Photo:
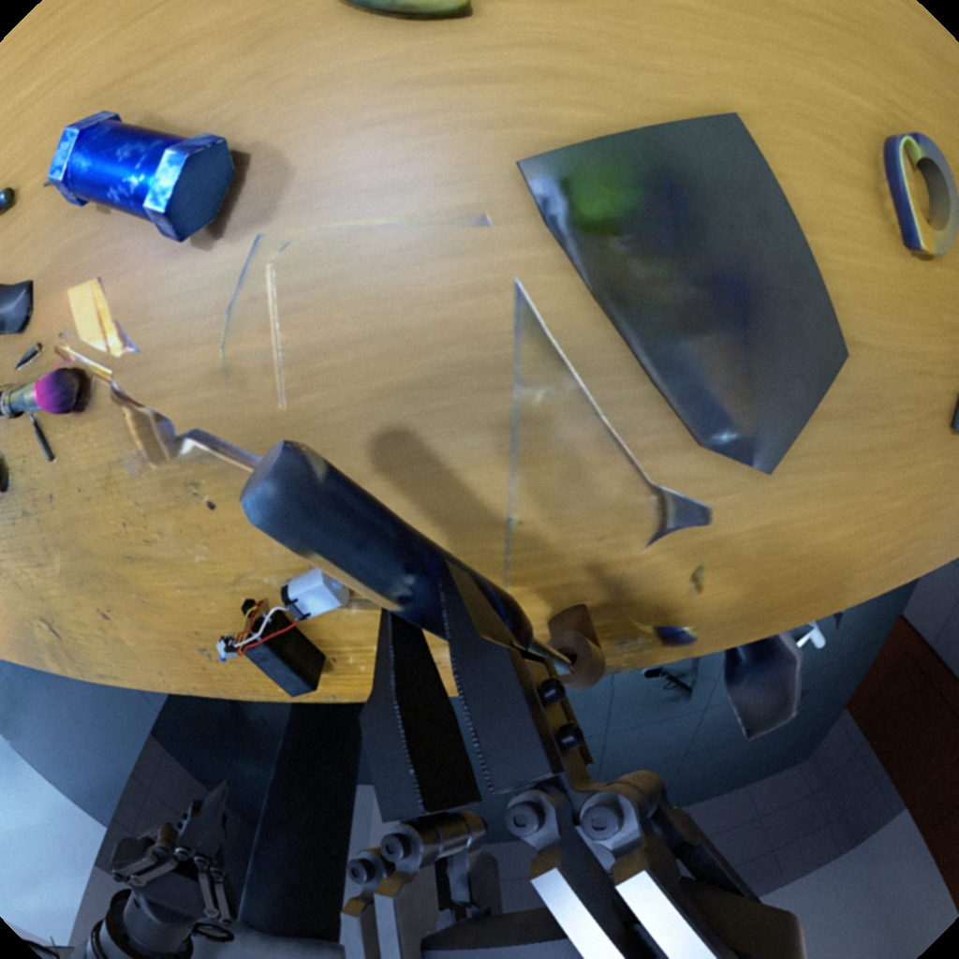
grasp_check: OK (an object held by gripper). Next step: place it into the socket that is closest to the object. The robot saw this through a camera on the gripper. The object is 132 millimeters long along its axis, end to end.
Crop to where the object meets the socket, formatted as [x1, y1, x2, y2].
[520, 620, 620, 720]
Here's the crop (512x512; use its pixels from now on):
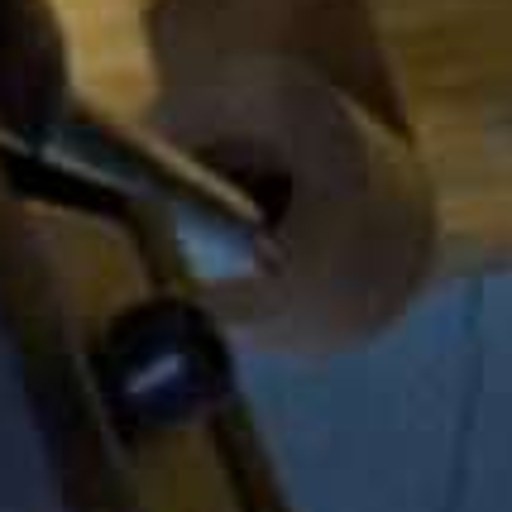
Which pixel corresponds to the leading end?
(277, 268)
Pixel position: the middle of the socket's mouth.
(233, 189)
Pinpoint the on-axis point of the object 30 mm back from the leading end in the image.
(60, 147)
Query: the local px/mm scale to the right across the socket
12.3
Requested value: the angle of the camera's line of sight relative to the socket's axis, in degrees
23 degrees
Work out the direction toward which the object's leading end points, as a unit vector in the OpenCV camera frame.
[0.62, 0.57, 0.54]
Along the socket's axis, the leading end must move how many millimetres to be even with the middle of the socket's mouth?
2 mm
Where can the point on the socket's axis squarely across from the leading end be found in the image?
(223, 182)
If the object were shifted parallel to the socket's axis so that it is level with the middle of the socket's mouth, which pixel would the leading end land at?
(287, 273)
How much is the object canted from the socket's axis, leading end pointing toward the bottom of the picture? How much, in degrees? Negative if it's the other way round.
7
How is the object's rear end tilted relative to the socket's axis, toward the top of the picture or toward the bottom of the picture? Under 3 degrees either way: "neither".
up
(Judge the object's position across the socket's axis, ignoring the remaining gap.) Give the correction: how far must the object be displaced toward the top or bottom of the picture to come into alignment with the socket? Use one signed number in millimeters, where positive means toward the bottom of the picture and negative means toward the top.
-7 mm
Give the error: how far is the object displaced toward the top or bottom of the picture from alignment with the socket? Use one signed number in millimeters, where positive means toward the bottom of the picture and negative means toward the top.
+7 mm
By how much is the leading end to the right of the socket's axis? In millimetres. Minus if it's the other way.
4
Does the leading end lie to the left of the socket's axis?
no
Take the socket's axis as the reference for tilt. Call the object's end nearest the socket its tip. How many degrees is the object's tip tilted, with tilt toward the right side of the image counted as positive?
9°
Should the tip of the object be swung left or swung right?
It should be swung left.
